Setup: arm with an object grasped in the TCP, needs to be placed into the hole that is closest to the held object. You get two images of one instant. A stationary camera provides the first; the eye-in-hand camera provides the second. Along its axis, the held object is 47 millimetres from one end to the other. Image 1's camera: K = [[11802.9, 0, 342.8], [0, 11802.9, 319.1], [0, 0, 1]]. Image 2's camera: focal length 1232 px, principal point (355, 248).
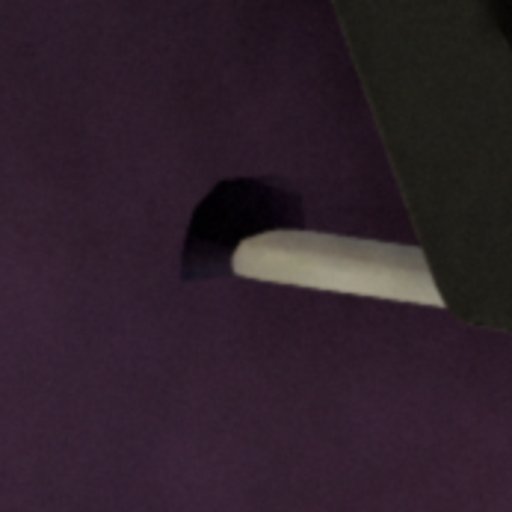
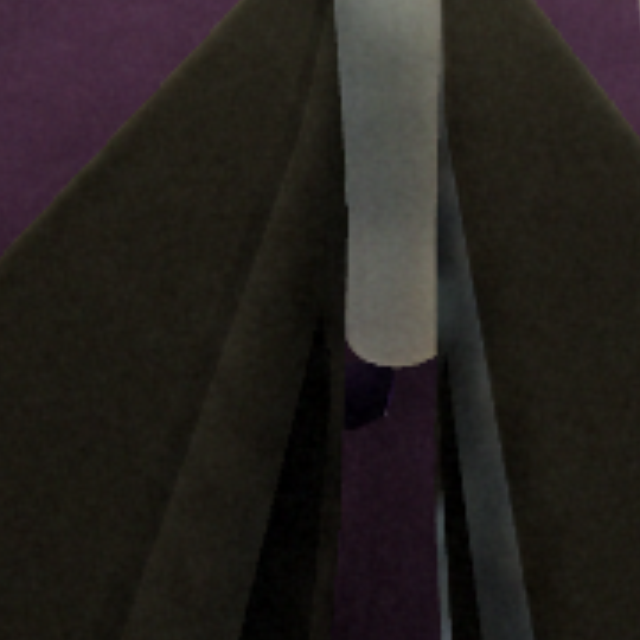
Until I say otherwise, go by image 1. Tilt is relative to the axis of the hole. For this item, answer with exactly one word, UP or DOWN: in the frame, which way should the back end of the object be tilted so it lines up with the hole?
DOWN
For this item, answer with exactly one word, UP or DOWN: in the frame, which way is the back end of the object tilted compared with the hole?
UP
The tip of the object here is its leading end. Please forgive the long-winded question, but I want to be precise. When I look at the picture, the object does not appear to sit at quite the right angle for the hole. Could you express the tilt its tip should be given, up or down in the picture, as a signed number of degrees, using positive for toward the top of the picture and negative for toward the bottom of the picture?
+7°
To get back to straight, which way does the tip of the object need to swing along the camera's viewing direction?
Away from the camera
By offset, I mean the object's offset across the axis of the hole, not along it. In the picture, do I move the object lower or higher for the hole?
Move it higher in the picture.
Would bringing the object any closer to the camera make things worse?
Yes
